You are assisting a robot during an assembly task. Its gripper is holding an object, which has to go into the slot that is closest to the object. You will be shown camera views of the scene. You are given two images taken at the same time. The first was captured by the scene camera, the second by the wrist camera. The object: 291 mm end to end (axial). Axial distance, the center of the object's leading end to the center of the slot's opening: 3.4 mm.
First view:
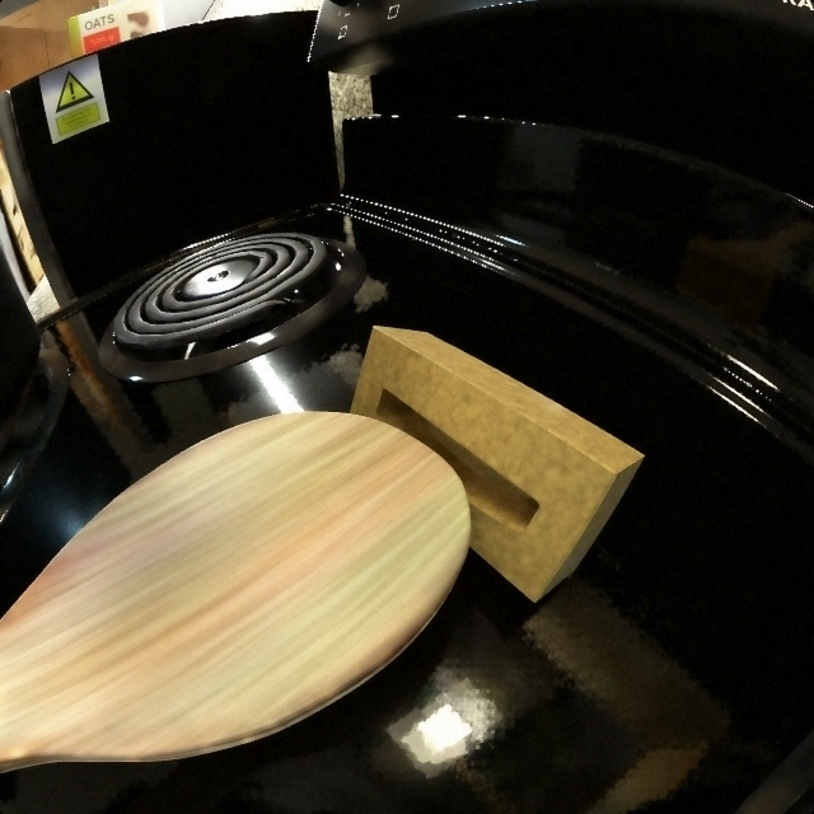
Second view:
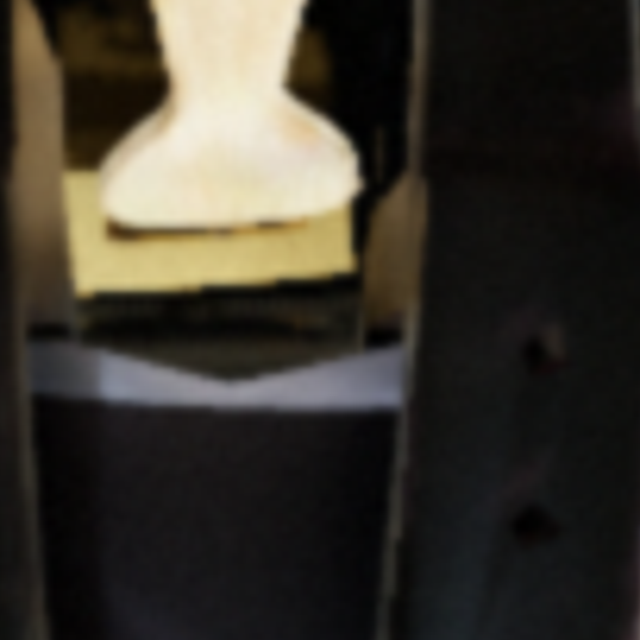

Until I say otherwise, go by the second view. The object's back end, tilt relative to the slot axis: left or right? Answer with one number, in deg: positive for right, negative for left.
-12
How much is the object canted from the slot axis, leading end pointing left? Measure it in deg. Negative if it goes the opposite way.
-12
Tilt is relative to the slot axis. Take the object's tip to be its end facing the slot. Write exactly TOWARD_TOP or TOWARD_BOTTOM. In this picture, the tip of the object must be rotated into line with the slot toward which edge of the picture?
TOWARD_TOP
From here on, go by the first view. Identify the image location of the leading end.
(417, 446)
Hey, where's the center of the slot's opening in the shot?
(442, 457)
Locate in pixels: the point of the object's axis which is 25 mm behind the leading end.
(334, 499)
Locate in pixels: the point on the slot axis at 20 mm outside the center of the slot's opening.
(373, 469)
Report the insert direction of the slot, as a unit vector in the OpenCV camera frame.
[0.73, -0.04, 0.68]
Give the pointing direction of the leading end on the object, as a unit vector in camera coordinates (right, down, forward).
[0.65, -0.36, 0.67]
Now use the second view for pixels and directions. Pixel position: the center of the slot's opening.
(205, 218)
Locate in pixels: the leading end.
(229, 217)
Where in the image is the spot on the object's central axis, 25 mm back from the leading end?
(229, 198)
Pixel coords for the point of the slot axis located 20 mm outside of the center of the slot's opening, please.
(222, 222)
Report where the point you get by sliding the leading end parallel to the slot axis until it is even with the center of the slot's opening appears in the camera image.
(226, 216)
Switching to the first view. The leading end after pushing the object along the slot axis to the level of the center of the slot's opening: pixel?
(427, 444)
